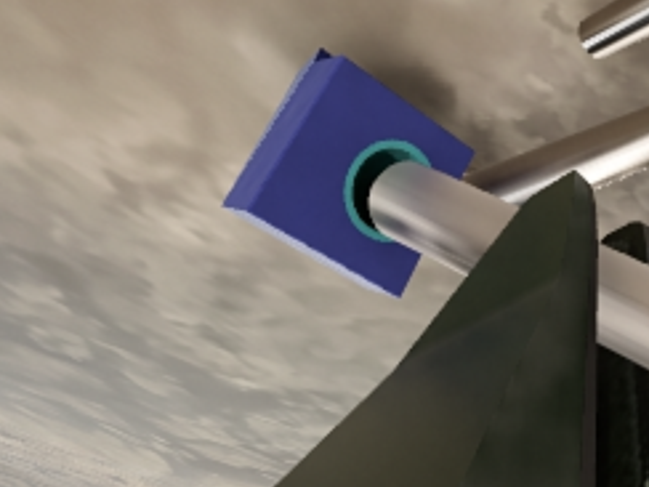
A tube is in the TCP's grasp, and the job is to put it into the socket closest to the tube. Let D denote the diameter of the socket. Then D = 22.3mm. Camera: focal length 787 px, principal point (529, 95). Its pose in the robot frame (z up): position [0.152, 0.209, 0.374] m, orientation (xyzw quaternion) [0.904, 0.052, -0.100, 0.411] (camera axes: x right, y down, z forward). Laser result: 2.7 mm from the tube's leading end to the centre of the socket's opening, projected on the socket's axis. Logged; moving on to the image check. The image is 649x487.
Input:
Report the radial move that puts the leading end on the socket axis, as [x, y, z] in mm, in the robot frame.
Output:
[-2.4, 2.8, -0.4]
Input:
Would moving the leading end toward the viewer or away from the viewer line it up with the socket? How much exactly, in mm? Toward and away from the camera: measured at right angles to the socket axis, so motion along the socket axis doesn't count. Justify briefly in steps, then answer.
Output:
Leading end at (406, 200), socket at (391, 190)
Gap along the axis ≈ 2.7 mm
Pushed straight in, it lands at (401, 199)
Its miss has a component of 10.4 px away from the viewer
Scale that way ≈ 3.41 px/mm
Offset = 10.4 / 3.41 = 3.0 mm
Final answer: toward, 3.0 mm
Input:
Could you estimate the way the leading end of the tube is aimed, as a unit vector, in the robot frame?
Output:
[-0.63, -0.61, -0.48]
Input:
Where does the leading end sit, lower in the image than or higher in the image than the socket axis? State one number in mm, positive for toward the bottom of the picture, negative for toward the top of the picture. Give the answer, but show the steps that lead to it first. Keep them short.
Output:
Leading end at (406, 200), socket at (391, 190)
Gap along the axis ≈ 2.7 mm
Pushed straight in, it lands at (401, 199)
Its miss has a component of 8.1 px toward the bottom of the picture
Scale that way ≈ 3.83 px/mm
Offset = 8.1 / 3.83 = 2.1 mm
Final answer: +2.1
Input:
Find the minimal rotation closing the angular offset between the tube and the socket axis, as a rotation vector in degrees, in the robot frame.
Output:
[-6, 7, 0]
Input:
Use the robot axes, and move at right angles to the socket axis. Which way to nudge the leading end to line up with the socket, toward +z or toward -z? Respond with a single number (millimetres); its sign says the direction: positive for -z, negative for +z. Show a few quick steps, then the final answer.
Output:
Move toward the bottom of the picture ≈ -2.1 mm, along [0.11, -0.54, 0.83]
Move away from the viewer ≈ -3.1 mm, along [0.72, -0.53, -0.44]
z: -2.1 × 0.83 + -3.1 × -0.44 = -0.4 mm
Final answer: +0.4
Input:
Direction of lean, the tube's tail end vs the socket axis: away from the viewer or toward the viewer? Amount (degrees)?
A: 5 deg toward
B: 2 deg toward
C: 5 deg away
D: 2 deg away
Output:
A
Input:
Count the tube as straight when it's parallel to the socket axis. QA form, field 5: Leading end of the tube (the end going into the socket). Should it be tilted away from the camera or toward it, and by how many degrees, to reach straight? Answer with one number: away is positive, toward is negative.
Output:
-5°
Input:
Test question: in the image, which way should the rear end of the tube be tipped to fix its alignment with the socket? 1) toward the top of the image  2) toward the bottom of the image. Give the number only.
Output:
1
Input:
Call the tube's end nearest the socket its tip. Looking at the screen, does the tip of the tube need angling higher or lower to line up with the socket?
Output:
Lower
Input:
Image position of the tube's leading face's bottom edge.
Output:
(399, 239)
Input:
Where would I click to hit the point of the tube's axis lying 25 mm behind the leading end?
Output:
(446, 219)
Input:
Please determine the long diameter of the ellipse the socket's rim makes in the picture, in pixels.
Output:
86 px
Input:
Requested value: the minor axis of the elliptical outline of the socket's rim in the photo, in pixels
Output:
76 px
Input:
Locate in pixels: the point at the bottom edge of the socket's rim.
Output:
(387, 233)
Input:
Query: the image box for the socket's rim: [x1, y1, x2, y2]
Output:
[352, 148, 429, 233]
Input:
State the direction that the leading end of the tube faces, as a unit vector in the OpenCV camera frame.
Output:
[-0.51, -0.07, 0.85]
